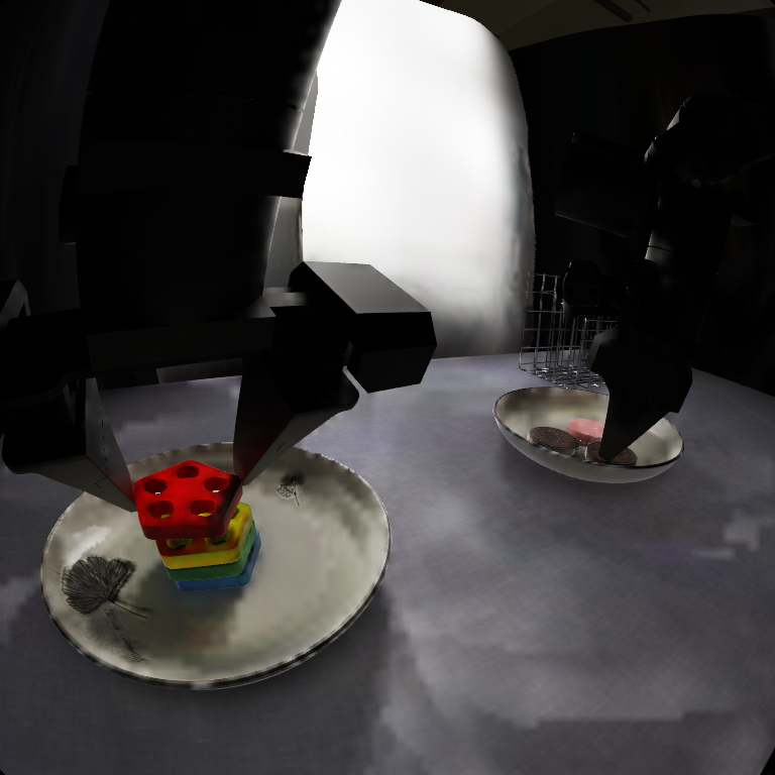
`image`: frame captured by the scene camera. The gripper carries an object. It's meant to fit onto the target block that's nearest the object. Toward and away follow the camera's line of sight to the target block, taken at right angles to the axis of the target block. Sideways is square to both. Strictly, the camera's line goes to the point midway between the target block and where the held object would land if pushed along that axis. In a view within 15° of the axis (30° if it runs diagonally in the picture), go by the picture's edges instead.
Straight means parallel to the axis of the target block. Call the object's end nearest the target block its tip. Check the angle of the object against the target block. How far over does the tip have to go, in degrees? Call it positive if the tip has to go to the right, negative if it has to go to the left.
+2.2°

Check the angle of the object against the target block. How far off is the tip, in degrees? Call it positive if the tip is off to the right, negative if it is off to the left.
-2.2°

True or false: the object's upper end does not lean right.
false

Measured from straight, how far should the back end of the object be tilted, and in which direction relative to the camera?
3.7°, away from the camera

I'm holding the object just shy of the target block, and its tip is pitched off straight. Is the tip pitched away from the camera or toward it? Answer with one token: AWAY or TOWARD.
AWAY

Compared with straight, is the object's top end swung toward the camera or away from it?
The top end is swung toward the camera.

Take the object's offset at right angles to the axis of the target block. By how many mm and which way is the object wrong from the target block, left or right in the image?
3.0 mm left

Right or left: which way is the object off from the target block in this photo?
It's off to the left.

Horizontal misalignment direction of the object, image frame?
left

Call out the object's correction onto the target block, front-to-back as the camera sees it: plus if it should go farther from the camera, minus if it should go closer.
+2.3 mm

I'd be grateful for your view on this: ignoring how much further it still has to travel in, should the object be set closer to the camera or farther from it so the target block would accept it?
farther

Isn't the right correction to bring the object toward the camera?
No
